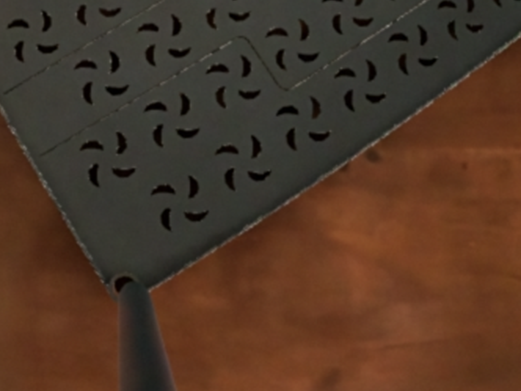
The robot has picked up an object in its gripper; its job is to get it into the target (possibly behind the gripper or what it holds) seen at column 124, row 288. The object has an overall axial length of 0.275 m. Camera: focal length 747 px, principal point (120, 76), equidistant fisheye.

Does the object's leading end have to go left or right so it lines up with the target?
left
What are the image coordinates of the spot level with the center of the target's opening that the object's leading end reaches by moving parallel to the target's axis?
(133, 292)
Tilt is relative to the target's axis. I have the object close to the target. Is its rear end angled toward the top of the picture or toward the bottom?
Bottom
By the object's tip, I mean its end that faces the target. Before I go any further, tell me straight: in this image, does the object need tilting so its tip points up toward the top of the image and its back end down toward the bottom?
No
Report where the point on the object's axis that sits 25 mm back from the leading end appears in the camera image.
(134, 302)
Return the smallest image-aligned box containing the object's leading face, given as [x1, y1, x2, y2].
[120, 281, 146, 306]
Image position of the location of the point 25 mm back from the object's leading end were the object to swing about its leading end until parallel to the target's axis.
(133, 296)
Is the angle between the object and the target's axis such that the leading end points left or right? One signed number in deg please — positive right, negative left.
-1
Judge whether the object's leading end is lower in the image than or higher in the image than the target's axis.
lower
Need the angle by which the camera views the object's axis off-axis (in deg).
10
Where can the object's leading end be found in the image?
(133, 293)
